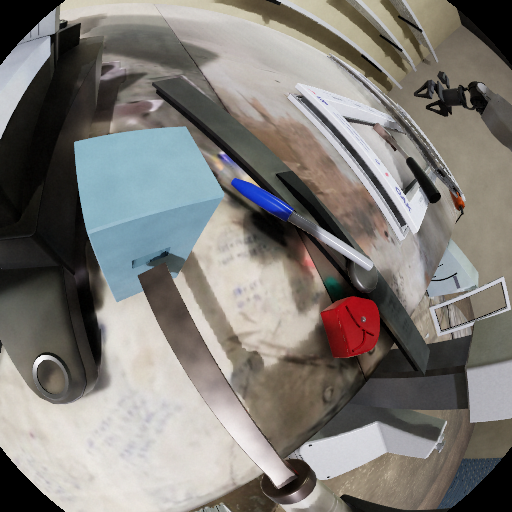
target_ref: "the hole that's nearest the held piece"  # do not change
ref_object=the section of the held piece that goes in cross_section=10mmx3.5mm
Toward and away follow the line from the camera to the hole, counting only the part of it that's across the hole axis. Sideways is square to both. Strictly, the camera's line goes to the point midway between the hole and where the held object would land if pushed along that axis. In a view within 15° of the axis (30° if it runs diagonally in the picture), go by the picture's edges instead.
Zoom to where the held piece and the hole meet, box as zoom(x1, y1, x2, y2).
zoom(70, 200, 250, 380)
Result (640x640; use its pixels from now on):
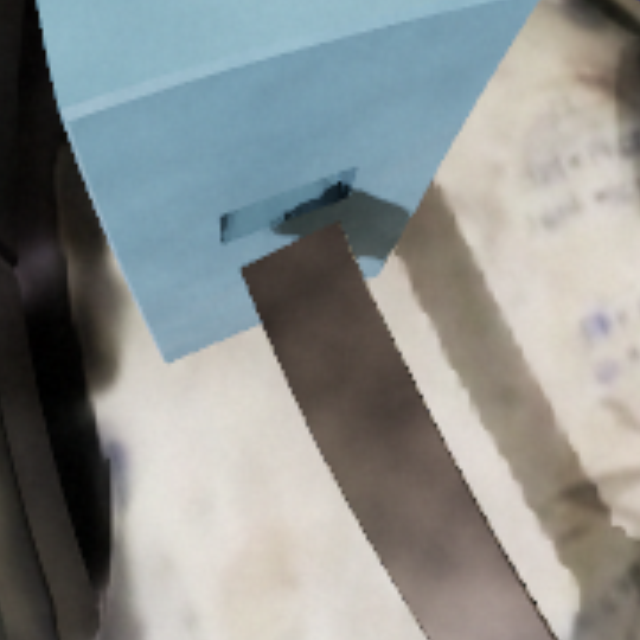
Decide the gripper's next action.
Twist the held piece 16 deg clockwise, as seen from its tail end. Shift the held piece 6 mm away from the camera. Then guide it straight in.
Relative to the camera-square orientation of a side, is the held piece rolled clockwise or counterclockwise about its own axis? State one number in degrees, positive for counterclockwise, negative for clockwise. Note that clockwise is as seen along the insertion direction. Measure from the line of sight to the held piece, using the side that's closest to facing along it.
+5
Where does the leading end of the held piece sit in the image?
(289, 244)
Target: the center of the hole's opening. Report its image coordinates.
(288, 206)
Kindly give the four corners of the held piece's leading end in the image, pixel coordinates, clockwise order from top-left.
(238, 267), (338, 220), (339, 222), (241, 269)
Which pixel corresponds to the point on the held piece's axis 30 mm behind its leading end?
(445, 558)
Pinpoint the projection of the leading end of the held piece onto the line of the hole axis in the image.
(309, 254)
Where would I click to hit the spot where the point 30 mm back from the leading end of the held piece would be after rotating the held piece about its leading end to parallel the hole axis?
(448, 556)
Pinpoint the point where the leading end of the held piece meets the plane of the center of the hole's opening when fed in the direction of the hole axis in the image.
(267, 192)
